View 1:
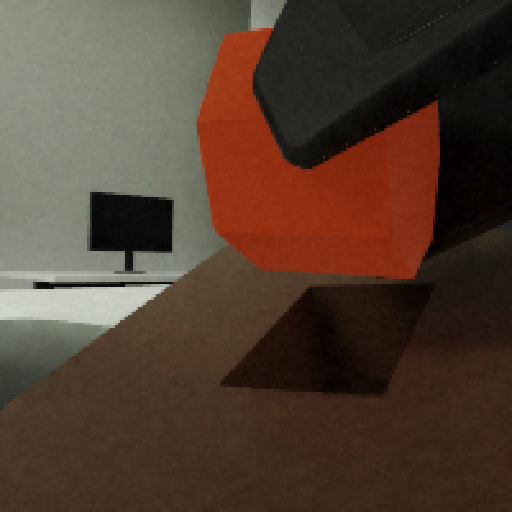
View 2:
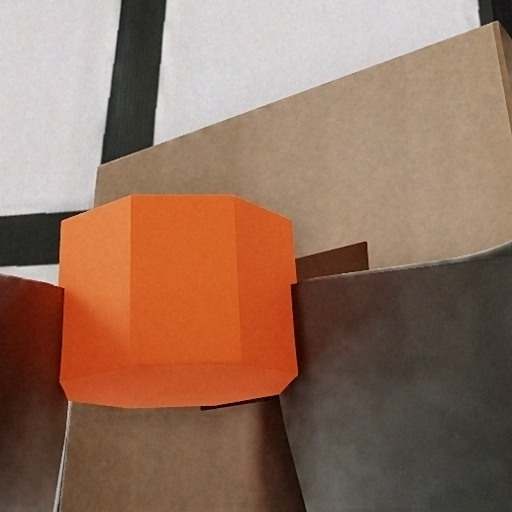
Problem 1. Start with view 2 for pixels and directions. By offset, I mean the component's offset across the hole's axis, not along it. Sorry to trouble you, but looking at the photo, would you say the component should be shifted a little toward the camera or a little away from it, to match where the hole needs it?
away
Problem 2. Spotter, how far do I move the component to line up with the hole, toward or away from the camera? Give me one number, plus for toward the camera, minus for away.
-2 mm
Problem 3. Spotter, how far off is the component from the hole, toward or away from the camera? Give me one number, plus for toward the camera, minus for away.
+2 mm
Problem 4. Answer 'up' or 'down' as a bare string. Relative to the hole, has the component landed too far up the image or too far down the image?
down
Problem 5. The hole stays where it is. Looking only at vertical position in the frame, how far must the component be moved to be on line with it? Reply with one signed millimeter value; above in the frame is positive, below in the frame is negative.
+2 mm
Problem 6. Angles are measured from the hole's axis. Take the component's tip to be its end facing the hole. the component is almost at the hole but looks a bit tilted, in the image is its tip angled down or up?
its tip is angled up.
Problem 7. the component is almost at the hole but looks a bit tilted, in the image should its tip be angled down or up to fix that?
its tip should be angled down.
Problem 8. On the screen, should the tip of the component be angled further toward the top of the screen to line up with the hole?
No
